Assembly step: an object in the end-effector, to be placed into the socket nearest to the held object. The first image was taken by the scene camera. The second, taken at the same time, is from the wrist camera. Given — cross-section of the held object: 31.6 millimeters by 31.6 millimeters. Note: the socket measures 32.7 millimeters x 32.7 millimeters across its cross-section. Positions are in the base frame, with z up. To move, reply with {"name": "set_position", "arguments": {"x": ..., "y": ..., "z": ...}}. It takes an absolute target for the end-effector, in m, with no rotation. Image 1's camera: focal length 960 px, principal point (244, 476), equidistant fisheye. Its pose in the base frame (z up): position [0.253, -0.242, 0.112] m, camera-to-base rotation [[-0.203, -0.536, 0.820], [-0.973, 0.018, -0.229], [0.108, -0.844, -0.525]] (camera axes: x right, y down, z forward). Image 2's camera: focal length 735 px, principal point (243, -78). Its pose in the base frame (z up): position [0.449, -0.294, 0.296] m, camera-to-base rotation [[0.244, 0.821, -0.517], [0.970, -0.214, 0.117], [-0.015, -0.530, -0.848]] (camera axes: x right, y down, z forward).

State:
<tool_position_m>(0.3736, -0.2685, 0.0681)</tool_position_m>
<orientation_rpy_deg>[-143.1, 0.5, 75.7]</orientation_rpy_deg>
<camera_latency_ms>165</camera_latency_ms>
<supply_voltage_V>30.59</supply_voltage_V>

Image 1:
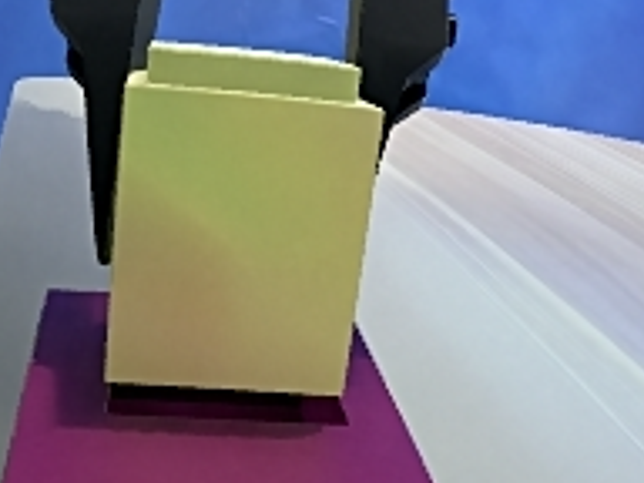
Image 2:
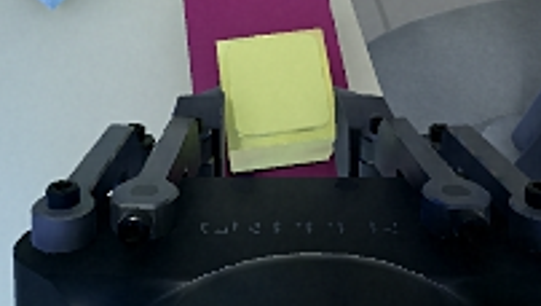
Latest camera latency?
165 ms
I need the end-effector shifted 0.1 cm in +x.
{"name": "set_position", "arguments": {"x": 0.3746, "y": -0.2685, "z": 0.0681}}
